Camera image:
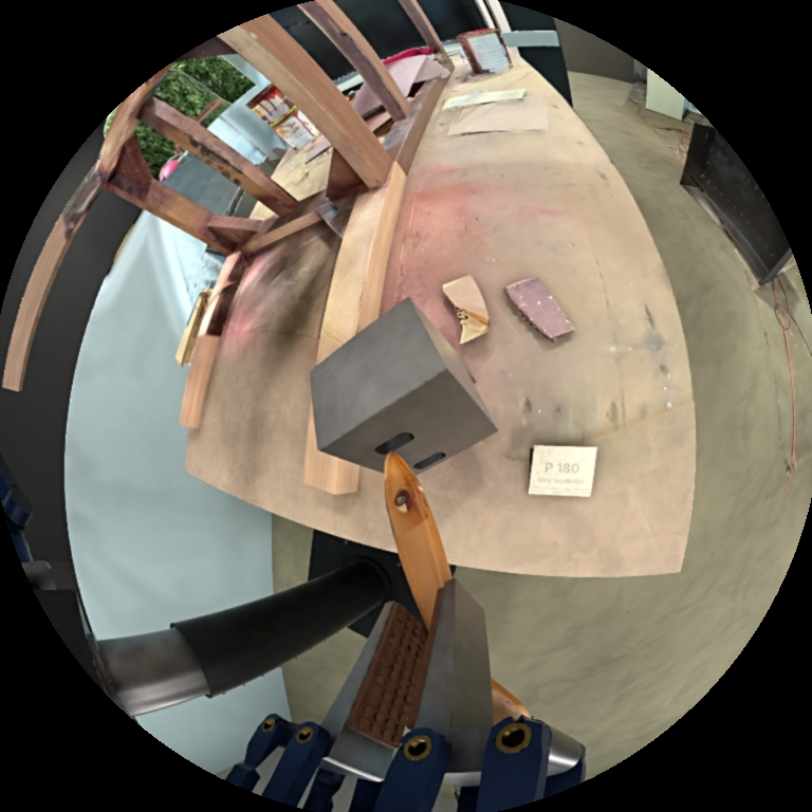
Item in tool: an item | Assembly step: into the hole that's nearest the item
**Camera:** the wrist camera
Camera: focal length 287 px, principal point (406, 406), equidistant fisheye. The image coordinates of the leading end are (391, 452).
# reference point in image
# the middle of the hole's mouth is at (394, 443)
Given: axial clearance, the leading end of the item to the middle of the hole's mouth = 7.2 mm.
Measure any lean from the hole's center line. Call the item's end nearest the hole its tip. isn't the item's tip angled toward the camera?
no
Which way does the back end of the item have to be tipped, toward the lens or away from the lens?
Away from the lens
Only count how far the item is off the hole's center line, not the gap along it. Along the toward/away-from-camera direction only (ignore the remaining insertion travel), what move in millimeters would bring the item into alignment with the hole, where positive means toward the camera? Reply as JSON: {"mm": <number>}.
{"mm": -5.2}
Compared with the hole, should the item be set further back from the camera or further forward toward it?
Further back
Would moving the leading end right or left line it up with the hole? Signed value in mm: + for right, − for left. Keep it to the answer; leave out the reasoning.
3.0
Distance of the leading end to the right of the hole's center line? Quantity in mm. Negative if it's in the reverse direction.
-3.0
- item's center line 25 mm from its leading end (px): (402, 490)
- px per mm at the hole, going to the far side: 0.8
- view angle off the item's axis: 51°
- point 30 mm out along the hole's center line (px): (409, 492)
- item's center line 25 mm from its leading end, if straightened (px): (403, 495)
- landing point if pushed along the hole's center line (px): (387, 441)
